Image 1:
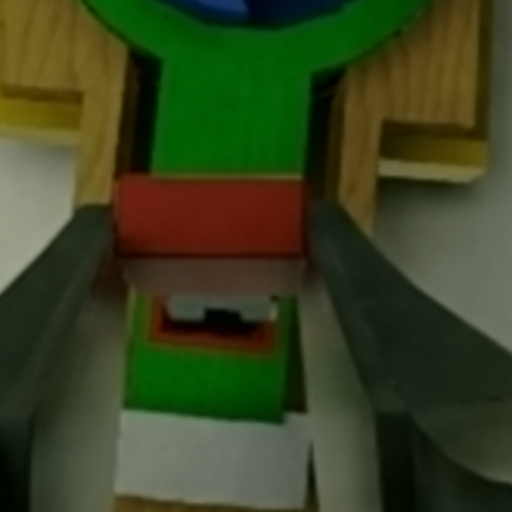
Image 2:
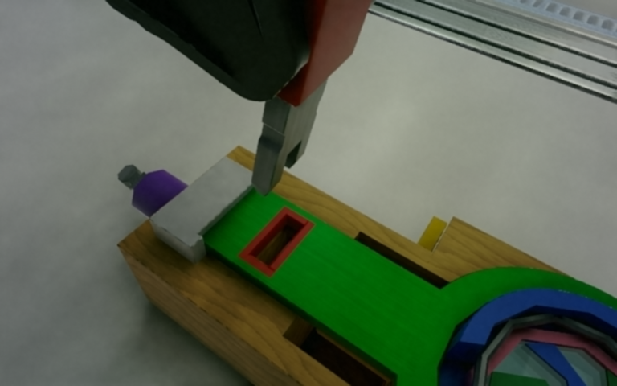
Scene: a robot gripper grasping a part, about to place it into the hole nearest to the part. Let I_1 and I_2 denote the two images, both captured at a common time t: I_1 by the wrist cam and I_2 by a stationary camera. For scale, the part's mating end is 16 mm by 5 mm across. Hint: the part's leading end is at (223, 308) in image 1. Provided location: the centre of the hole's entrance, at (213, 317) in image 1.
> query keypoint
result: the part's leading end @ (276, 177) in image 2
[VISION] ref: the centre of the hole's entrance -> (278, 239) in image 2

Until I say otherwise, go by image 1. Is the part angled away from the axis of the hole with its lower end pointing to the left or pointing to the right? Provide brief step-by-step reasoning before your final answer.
Lower end at (223, 308)
50 mm back along its center line: (211, 220)
If it were straight, that would be at (226, 291)
The difference has a component of 15.3 px to the left
At about 8.84 px/mm, that's 15.3 / 8.84 = 1.7 mm
Its upper end leans asin(1.7 / 50) = 2° that way, so its lower end points to the right
Final answer: Right

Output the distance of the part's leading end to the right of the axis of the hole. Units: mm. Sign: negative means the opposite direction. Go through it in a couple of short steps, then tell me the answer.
Lower end at (223, 308), hole at (213, 317)
Gap along the axis ≈ 29.2 mm
Pushed straight in, it lands at (222, 315)
Its miss has a component of 8.9 px to the right
Scale that way ≈ 5.64 px/mm
Offset = 8.9 / 5.64 = 1.6 mm
Final answer: 1.6

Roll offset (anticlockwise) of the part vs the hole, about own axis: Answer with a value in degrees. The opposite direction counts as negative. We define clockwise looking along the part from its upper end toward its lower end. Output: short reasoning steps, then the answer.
Across its lower end, its midline runs from (176, 308) to (270, 308)
Matched to the hole, that would run from (176, 304) to (270, 312)
So it's rolled about 5° anticlockwise
Final answer: 5

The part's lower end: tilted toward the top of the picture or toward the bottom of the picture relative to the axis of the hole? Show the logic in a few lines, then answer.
Lower end at (223, 308)
50 mm back along its center line: (211, 220)
If it were straight, that would be at (226, 291)
The difference has a component of 71.5 px toward the top of the picture
At about 8.7 px/mm, that's 71.5 / 8.7 = 8.2 mm
Its upper end leans asin(8.2 / 50) = 9° that way, so its lower end points toward the bottom of the picture
Final answer: Down

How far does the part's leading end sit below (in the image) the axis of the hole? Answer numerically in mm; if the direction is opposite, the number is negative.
-0.4
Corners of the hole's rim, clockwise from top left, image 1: (166, 294), (264, 303), (260, 339), (162, 330)
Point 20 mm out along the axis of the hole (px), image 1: (213, 313)
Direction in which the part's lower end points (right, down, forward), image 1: [0.03, 0.43, 0.90]
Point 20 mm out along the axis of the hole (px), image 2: (278, 196)
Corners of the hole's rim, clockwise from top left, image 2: (286, 215), (303, 225), (268, 265), (250, 254)
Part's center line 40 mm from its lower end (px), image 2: (315, 23)
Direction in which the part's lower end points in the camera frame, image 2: [-0.22, 0.59, 0.78]
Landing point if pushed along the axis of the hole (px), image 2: (276, 243)
